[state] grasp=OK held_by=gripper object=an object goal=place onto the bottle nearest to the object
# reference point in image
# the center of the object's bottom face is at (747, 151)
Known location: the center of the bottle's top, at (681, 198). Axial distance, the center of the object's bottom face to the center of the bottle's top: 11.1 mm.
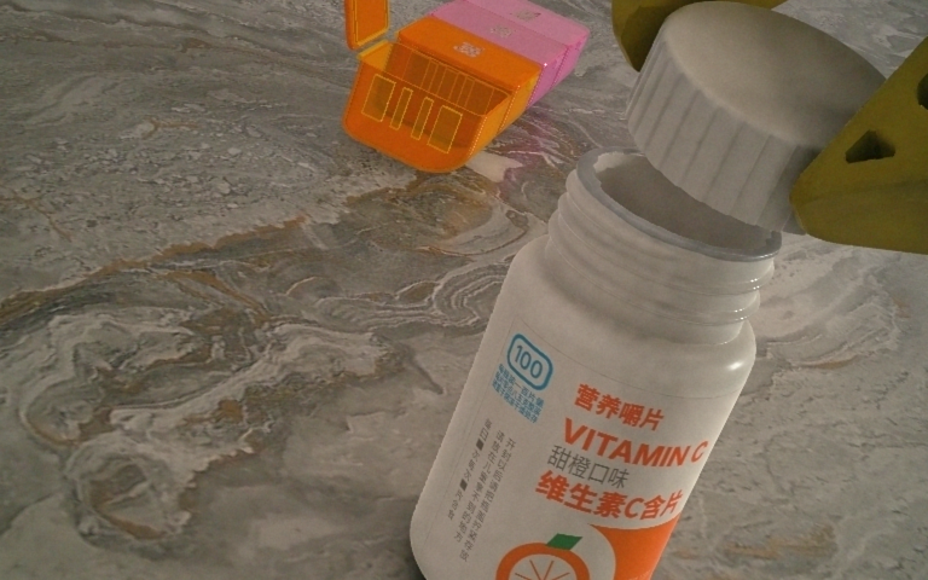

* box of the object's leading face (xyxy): [625, 75, 868, 235]
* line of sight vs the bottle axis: 70°
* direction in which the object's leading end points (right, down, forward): [-0.30, 0.74, 0.60]
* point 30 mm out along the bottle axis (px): (755, 29)
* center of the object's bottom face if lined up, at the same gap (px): (708, 138)
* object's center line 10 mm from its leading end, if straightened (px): (772, 95)
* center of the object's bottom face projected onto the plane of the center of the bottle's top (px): (720, 211)
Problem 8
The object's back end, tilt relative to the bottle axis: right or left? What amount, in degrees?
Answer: 2° right
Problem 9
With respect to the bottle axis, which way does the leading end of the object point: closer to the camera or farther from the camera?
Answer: farther
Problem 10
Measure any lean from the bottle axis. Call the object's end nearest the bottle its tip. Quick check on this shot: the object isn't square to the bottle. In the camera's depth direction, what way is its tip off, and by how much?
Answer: Away from the camera, 11°
